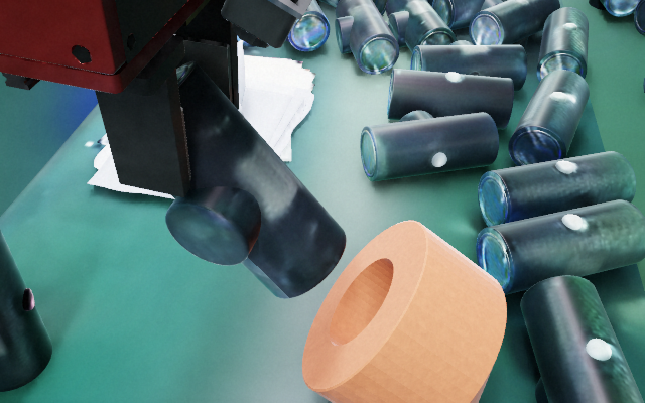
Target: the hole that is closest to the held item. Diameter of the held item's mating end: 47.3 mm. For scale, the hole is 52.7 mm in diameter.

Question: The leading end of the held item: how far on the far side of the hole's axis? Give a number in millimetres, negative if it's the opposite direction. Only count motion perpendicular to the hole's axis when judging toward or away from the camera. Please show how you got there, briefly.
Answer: Leading end at (309, 262), hole at (360, 300)
Gap along the axis ≈ 36.2 mm
Pushed straight in, it lands at (365, 300)
Its miss has a component of 3.9 px towards the camera
Scale that way ≈ 0.73 px/mm
Offset = 3.9 / 0.73 = 5.3 mm
Answer: -5.3

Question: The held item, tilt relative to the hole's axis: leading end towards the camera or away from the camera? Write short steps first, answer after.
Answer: If it were straight, the held item would be seen about 74° from end-on
It's seen about 61° from end-on
Its rear end leans 74 - 61 = 13° towards the camera, so its leading end points away from the camera
Answer: Away

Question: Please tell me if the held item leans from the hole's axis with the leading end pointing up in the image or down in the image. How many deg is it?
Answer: 10° down

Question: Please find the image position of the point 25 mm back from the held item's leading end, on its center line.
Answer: (278, 229)

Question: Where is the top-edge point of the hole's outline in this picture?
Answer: (388, 258)

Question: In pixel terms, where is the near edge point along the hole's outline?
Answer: (377, 312)

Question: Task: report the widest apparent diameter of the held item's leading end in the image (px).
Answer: 94

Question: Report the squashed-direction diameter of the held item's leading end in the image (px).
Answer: 46

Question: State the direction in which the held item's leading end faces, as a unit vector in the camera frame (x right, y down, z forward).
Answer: [0.59, 0.68, 0.43]

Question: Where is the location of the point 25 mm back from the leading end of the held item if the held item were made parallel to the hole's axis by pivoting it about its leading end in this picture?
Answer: (268, 234)
